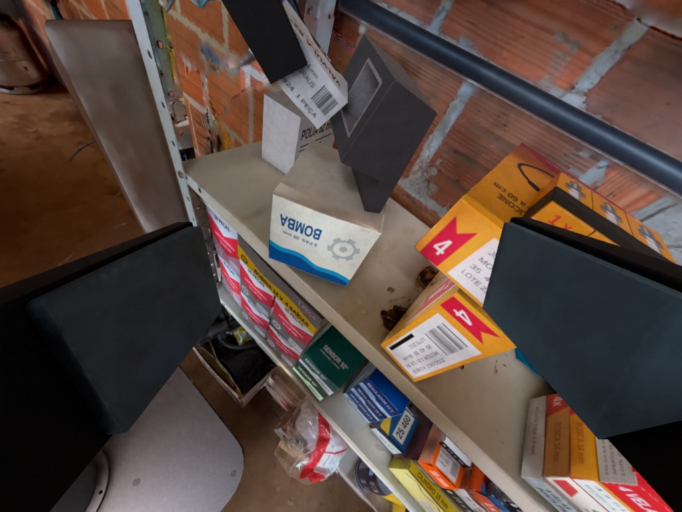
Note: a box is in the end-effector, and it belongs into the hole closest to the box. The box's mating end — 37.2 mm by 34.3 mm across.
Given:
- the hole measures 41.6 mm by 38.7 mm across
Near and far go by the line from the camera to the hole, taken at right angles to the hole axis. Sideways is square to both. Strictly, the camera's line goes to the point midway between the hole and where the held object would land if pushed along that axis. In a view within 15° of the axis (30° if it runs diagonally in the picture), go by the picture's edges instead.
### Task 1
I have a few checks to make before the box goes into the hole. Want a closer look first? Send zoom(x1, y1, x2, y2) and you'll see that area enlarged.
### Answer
zoom(260, 40, 430, 210)
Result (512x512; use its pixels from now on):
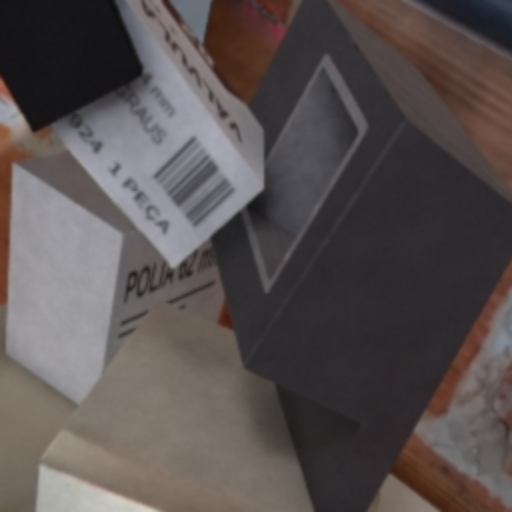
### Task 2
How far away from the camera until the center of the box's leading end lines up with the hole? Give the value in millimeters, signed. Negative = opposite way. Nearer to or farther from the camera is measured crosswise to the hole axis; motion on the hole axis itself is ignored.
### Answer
-24.6
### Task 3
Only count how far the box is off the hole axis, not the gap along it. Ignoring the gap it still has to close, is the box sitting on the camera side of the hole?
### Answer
No
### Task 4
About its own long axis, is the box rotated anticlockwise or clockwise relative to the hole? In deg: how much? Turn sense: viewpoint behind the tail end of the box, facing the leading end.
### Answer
6° clockwise
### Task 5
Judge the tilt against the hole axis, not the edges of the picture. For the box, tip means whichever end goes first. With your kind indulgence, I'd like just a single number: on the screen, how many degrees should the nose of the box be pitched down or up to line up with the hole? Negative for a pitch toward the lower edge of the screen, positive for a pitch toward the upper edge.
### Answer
+20°
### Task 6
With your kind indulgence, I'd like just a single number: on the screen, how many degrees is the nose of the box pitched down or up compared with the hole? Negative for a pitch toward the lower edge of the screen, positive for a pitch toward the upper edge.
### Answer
-20°
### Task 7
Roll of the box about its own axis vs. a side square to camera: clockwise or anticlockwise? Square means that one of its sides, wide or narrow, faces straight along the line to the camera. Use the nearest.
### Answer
clockwise
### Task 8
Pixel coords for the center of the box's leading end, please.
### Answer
[218, 200]
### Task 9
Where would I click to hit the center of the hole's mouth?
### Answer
[296, 174]
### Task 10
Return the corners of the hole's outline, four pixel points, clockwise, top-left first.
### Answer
[322, 65], [362, 133], [269, 281], [244, 205]
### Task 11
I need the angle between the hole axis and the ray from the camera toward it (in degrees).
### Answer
68
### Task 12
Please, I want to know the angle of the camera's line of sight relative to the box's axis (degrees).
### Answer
73
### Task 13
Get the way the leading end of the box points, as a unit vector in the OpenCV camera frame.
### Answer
[0.63, 0.44, 0.65]
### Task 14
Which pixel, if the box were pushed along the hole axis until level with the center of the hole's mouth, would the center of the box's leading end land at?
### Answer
[241, 214]
